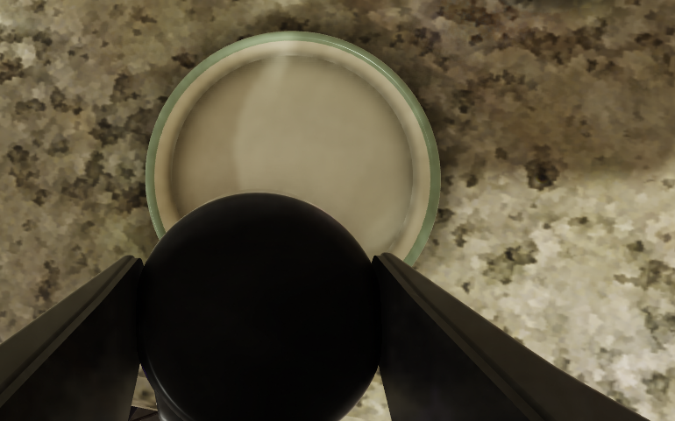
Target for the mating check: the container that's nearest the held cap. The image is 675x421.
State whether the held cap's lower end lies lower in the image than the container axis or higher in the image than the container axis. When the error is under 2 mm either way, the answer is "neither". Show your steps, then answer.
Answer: Leading end at [259, 296], container at [288, 177]
Gap along the axis ≈ 30.6 mm
Pushed straight in, it lands at [269, 260]
Its miss has a component of 84.0 px down in the image
Scale that way ≈ 4.03 px/mm
Offset = 84.0 / 4.03 = 20.8 mm
=> lower
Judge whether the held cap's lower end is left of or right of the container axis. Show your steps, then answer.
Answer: Leading end at [259, 296], container at [288, 177]
Gap along the axis ≈ 30.6 mm
Pushed straight in, it lands at [269, 260]
Its miss has a component of 19.0 px left
Scale that way ≈ 4.02 px/mm
Offset = 19.0 / 4.02 = 4.7 mm
=> left
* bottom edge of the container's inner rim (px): [288, 318]
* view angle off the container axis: 3°
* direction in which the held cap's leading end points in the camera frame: [0.04, 0.03, 1.00]
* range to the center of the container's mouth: 12.0 cm
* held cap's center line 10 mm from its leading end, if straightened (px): [254, 314]
